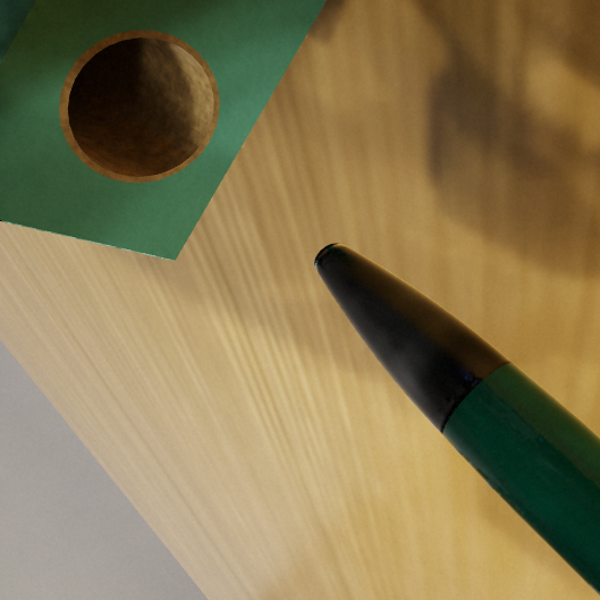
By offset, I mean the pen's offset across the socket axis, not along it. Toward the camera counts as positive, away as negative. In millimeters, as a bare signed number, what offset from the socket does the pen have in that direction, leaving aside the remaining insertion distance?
0.8
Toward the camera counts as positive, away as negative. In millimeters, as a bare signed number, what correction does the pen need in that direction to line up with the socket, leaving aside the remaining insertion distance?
-0.8
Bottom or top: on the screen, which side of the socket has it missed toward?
bottom
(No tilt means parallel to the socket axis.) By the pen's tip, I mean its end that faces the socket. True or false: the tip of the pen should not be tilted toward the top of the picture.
True
